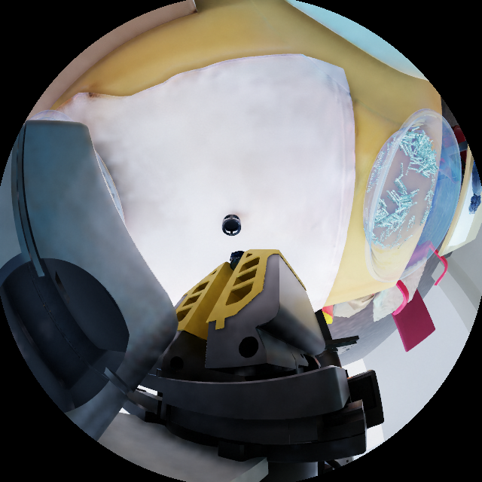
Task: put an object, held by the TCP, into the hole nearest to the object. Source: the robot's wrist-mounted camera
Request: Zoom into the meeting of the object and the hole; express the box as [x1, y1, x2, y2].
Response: [200, 180, 300, 280]
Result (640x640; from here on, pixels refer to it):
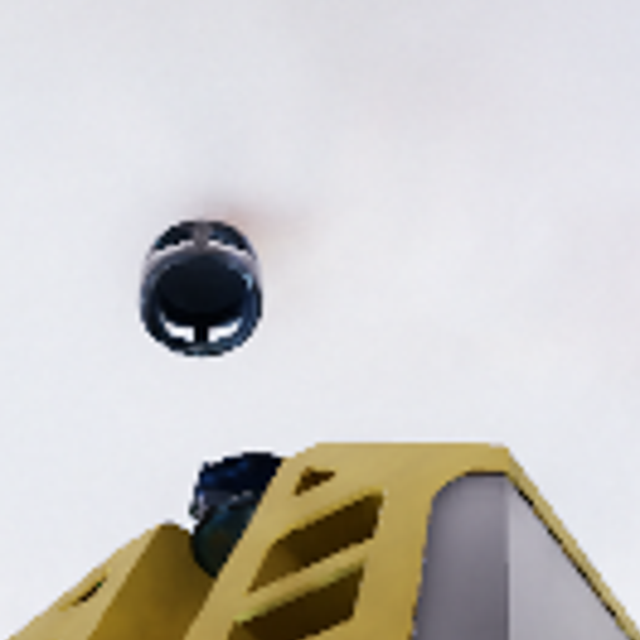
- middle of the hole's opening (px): [200, 307]
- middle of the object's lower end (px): [256, 496]
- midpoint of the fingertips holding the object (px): [257, 511]
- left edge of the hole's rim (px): [148, 307]
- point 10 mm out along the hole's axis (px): [198, 347]
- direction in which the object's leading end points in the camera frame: [0.00, -0.63, 0.78]
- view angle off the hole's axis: 29.4°
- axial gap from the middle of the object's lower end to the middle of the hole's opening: 34.0 mm
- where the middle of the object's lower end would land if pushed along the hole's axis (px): [250, 331]

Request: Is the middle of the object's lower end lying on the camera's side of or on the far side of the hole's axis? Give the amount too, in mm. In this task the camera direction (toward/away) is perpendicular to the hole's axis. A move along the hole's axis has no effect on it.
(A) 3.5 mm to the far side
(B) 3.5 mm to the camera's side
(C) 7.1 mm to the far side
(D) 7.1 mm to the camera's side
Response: A

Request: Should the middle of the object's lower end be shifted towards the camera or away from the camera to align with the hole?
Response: towards

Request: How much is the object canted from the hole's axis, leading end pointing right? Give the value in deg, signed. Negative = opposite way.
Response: 1.3
